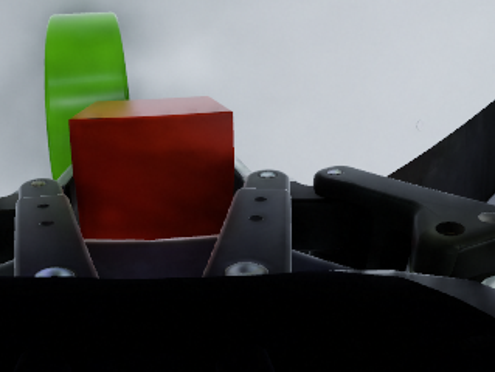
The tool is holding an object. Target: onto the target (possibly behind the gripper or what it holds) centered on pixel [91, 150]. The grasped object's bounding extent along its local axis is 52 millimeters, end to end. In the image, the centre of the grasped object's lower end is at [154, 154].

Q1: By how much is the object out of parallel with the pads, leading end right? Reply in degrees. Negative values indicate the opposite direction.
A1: 0

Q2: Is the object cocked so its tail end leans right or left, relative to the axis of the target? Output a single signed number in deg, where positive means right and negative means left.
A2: -11
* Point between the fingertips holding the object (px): [154, 176]
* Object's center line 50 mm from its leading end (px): [153, 192]

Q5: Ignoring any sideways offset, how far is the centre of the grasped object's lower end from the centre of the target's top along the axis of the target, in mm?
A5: Hard to tell when looking along the axis: about 4 to 22 mm. A look from the side would help.
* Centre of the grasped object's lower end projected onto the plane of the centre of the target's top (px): [150, 148]
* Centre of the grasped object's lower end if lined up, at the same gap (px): [91, 156]
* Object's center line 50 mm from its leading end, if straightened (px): [183, 192]
